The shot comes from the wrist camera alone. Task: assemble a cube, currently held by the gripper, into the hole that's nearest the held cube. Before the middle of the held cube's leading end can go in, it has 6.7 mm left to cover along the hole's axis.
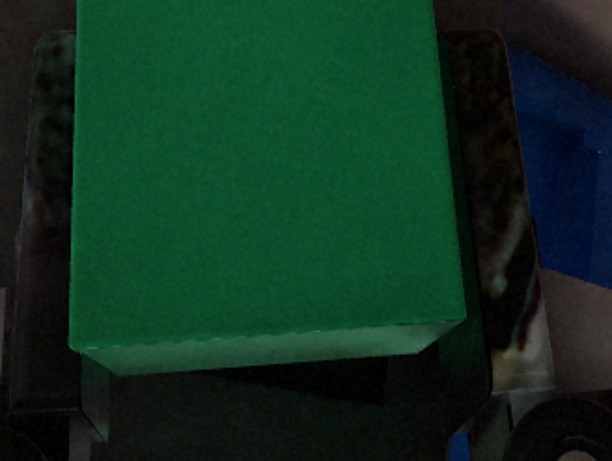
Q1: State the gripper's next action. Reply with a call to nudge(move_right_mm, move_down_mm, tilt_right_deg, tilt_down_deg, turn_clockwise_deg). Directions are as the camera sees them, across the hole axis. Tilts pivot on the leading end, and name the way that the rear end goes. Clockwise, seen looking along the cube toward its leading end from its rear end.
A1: nudge(-0.3, -0.1, -1, 0, 14)
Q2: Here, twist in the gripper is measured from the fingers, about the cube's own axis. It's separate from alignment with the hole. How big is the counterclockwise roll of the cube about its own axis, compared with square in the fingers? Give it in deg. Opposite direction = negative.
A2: 1
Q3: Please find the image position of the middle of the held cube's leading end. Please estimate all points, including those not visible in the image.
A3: (263, 210)
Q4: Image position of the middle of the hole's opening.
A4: (262, 221)
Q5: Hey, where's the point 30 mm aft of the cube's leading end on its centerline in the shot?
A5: (263, 151)
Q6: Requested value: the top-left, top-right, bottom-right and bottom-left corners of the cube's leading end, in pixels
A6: (117, 78), (394, 64), (420, 353), (114, 377)
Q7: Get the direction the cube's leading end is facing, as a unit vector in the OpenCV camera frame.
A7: [-0.08, 0.42, 0.91]
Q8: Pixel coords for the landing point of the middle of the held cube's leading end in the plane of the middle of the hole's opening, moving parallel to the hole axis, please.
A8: (264, 221)
